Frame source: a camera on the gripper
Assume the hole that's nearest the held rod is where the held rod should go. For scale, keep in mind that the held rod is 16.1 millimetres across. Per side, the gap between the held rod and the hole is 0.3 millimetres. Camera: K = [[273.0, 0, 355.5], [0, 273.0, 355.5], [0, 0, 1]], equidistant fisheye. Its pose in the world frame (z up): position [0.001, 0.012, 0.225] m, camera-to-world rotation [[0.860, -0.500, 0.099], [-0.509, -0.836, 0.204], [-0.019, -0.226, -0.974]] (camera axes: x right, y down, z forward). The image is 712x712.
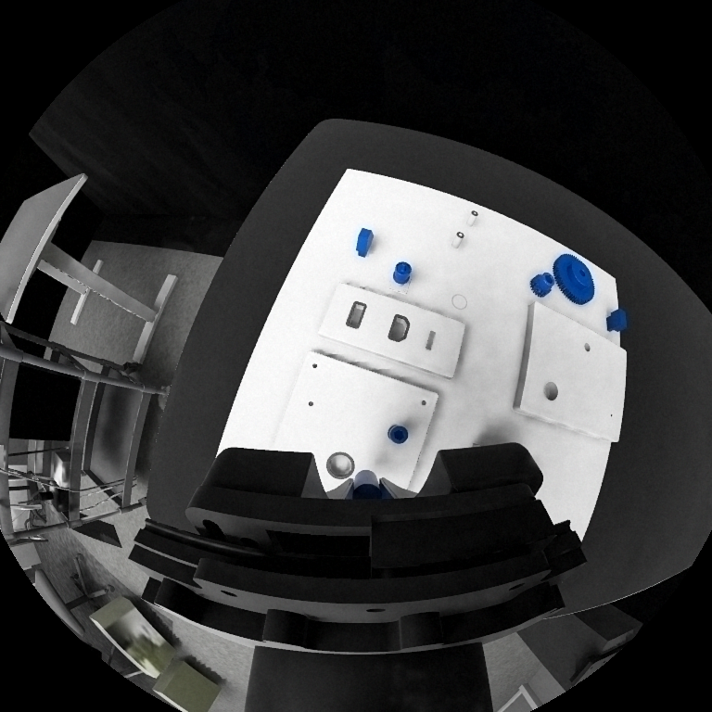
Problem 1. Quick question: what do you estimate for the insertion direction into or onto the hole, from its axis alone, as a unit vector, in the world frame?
[0.00, 0.00, -1.00]

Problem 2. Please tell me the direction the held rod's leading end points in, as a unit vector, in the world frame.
[-0.02, -0.03, -1.00]

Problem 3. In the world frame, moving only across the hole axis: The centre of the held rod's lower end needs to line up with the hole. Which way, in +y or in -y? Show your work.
Move right ≈ -19.0 mm, along [0.86, -0.51, 0.00]
Move down in the image ≈ -7.7 mm, along [-0.51, -0.86, 0.00]
y: -19.0 × -0.51 + -7.7 × -0.86 = 16.3 mm
Final answer: +y

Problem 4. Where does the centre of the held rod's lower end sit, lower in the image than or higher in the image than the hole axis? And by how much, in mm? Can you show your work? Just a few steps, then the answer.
Leading end at (365, 480), hole at (340, 465)
Gap along the axis ≈ 17.4 mm
Pushed straight in, it lands at (365, 475)
Its miss has a component of 9.6 px down in the image
Scale that way ≈ 1.25 px/mm
Offset = 9.6 / 1.25 = 7.7 mm
Final answer: Lower, 7.7 mm

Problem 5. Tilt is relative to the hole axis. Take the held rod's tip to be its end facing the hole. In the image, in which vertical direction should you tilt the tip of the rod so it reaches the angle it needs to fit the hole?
Up

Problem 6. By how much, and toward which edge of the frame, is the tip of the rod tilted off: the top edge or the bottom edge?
2° toward the bottom edge
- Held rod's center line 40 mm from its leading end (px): (366, 493)
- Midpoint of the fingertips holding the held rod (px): (365, 483)
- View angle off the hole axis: 11°
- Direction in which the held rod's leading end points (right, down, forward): [0.02, 0.26, 0.97]
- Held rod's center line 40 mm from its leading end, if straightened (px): (366, 496)
